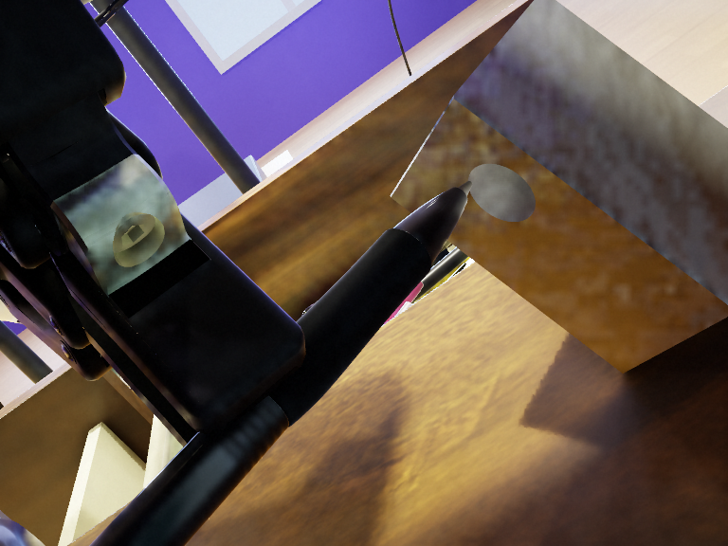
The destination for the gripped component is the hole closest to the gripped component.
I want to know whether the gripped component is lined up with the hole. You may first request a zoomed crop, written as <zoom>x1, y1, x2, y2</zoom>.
<zoom>330, 80, 610, 360</zoom>
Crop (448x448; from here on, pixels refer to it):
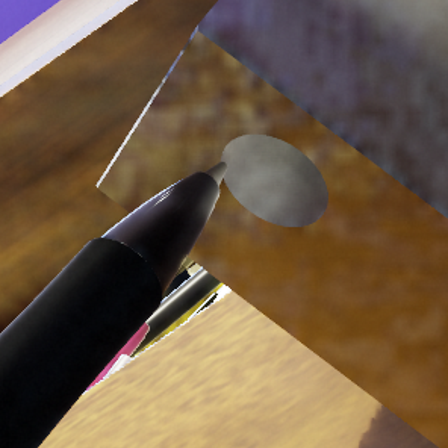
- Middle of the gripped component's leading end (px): [224, 164]
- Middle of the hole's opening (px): [273, 181]
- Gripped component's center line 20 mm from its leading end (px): [131, 265]
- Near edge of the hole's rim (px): [298, 149]
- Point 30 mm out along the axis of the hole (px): [150, 353]
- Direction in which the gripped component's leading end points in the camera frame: [0.60, -0.64, 0.48]
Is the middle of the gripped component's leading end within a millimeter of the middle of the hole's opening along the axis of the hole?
Yes
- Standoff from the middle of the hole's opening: 0.6 mm
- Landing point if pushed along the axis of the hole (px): [226, 161]
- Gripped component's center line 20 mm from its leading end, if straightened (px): [143, 272]
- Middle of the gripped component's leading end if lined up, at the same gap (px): [271, 184]
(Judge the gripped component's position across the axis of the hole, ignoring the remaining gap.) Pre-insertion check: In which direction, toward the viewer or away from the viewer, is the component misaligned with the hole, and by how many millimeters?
Away from the viewer, 2.0 mm
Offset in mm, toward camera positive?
-2.0 mm
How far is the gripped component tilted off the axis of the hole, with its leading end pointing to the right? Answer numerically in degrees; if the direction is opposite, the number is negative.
+4.4
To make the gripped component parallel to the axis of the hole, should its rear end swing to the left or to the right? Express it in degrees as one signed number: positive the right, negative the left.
+4.4
